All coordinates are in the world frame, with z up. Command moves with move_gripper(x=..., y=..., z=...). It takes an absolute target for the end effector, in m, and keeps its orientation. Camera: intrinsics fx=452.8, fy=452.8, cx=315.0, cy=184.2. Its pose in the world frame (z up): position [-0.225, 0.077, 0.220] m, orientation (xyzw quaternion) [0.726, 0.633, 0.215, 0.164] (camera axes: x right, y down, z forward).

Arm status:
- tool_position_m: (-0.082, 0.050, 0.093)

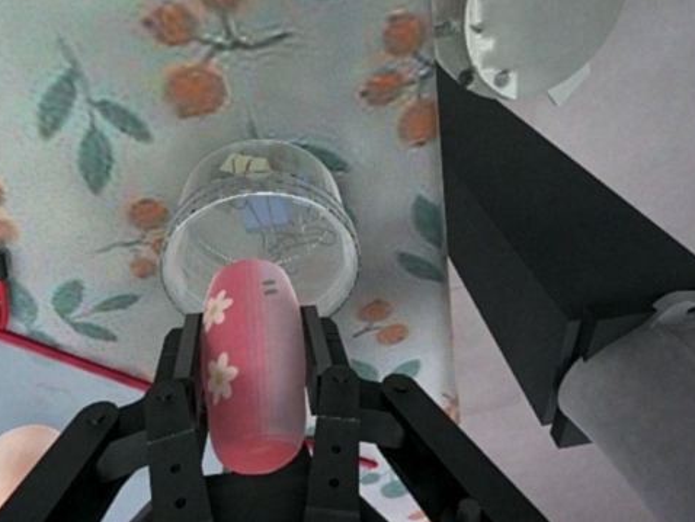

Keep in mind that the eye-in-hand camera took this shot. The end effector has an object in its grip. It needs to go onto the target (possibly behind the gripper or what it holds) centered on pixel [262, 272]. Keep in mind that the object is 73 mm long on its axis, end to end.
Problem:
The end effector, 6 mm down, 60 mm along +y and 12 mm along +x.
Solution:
move_gripper(x=-0.070, y=0.110, z=0.087)
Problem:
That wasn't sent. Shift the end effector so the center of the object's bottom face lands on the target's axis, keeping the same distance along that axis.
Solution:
move_gripper(x=-0.075, y=0.055, z=0.093)
